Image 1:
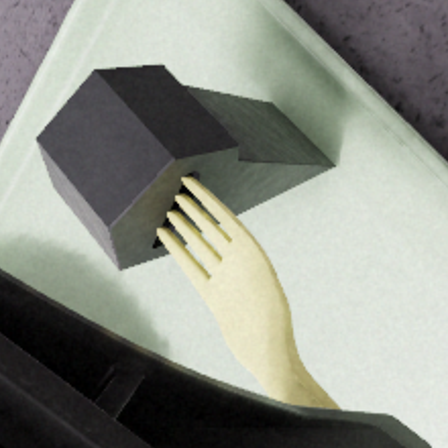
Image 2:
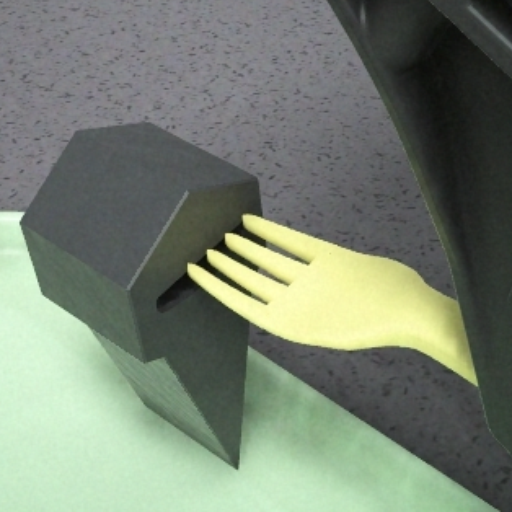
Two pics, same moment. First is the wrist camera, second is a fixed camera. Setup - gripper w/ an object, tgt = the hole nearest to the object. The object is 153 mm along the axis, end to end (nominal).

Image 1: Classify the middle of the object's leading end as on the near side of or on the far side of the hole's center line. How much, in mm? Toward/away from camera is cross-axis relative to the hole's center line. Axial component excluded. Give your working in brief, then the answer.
Image 1: leading end at (173, 203), hole at (178, 210)
Image 2: leading end at (216, 244), hole at (203, 271)
Let g be the gap along the axis, d the offset away from image 1's camera, and s the offset to the right in image 1
s ≈ 0.2 mm
In image 1 it looks -2.3 mm out along the axis: 0.9 g + 0.43 d = -2.3
In image 2 it looks -6.5 mm across the axis (down is positive): 0.96 d - 0.28 s = -6.5
Solving: g = 0.7 mm, d = -6.7 mm
=> 6.7 mm to the near side

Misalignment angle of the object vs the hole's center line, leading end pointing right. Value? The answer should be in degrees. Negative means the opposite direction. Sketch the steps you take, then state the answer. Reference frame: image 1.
Leading end at (173, 203)
50 mm back along its center line: (301, 347)
If it were straight, that would be at (299, 349)
The difference has a component of 1.7 px right
At about 4.27 px/mm, that's 1.7 / 4.27 = 0.4 mm
Its rear end leans asin(0.4 / 50) = 0° that way
=> 0

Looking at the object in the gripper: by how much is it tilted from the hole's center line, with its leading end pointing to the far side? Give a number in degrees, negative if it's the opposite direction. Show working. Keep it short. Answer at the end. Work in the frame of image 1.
If it were straight, the object would be seen about 64° from end-on
It's seen about 64° from end-on
Its rear end leans 64 - 64 = 0°
=> 0

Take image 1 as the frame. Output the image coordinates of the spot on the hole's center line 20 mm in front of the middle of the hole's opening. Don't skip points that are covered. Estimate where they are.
(224, 263)

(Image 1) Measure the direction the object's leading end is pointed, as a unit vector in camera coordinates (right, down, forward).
[-0.62, -0.72, 0.33]

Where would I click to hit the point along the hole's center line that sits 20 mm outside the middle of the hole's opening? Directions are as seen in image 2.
(273, 312)

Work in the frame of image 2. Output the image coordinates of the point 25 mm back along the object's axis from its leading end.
(307, 295)

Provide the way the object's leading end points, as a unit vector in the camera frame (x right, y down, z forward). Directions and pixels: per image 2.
[-0.72, -0.40, 0.57]

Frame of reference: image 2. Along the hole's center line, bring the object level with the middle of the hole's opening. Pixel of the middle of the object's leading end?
(214, 243)

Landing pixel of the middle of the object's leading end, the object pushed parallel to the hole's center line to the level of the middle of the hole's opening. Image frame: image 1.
(171, 201)
